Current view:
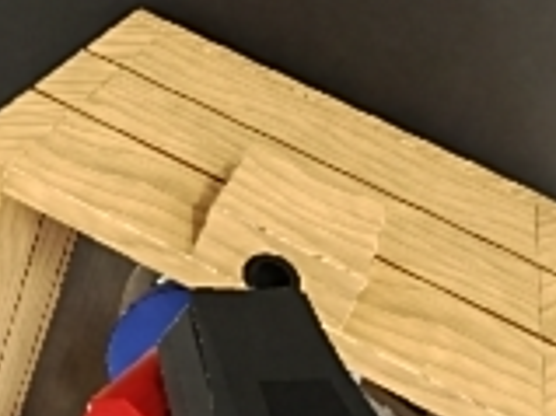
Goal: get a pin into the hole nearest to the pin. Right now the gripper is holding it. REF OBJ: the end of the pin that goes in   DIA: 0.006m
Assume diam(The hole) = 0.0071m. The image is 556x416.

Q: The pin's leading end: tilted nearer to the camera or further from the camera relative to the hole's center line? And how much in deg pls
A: Further, 1°

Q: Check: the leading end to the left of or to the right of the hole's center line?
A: Right

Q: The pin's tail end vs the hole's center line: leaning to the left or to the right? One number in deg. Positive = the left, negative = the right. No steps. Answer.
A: 15

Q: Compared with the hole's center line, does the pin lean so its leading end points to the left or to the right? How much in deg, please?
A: Right, 15°

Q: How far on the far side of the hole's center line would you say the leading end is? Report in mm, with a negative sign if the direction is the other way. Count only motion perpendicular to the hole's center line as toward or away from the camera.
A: 0.1

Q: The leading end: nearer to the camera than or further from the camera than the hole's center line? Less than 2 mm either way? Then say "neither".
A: neither

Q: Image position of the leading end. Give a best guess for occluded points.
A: (286, 294)

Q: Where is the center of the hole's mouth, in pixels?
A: (271, 279)

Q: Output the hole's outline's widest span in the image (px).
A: 41 px

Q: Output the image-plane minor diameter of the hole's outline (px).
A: 32 px

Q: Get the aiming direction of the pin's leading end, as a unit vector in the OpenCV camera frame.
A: [0.53, -0.23, 0.82]

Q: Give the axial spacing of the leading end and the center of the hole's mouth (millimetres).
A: 1.9 mm

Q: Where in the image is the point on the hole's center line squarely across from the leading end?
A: (268, 285)

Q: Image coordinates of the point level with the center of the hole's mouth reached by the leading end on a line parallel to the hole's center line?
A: (289, 288)
